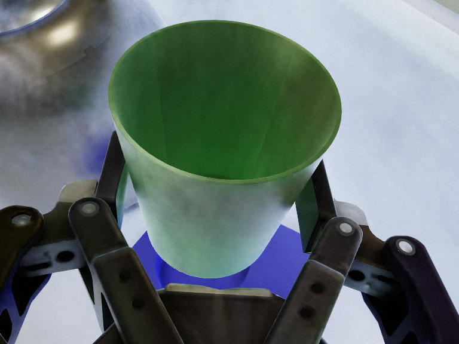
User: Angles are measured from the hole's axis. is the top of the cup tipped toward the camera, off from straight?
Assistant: yes
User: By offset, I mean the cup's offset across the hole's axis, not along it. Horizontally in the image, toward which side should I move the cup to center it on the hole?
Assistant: The left.
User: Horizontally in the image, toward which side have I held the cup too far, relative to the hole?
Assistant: The right.
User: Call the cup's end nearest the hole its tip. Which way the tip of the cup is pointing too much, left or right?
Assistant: It points too much to the left.
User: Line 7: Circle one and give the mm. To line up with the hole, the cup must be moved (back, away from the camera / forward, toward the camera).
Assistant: Back, away from the camera, 28.7 mm
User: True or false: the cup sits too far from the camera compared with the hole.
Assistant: False
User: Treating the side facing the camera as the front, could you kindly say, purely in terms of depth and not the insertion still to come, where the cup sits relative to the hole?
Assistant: In front of it
